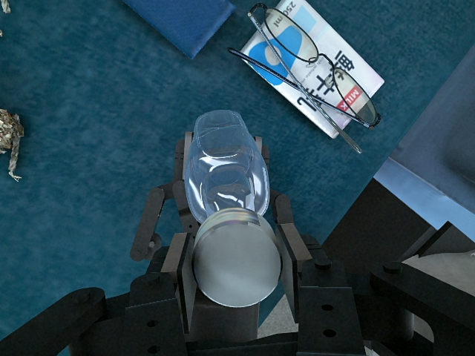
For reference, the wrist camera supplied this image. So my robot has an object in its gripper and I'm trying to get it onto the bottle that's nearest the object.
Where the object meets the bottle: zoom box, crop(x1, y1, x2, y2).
crop(120, 120, 310, 310)
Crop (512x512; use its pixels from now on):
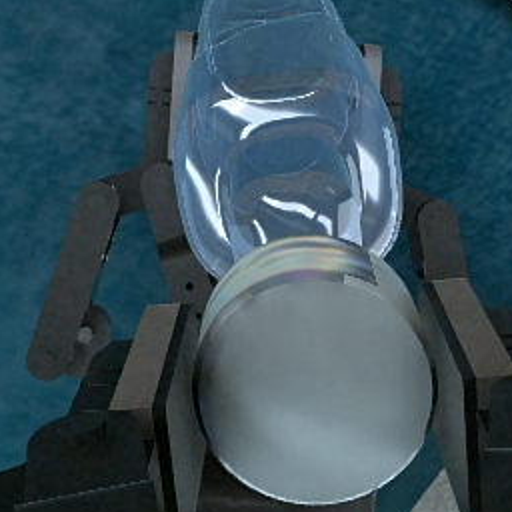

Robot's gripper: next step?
Swing the object's back end 7 degrees away from the camera, pivoting on its leading end. Move the object 1.7 mm away from the camera. Then slide it straight on.
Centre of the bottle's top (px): (296, 235)
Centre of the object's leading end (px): (311, 342)
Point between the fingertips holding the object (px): (313, 368)
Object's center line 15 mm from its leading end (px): (315, 384)
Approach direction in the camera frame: [-0.07, -0.33, 0.94]
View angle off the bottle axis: 24 degrees
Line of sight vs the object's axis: 23 degrees
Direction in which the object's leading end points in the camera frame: [-0.04, -0.22, 0.97]
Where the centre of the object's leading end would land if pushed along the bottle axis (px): (296, 227)
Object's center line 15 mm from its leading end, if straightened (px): (318, 395)
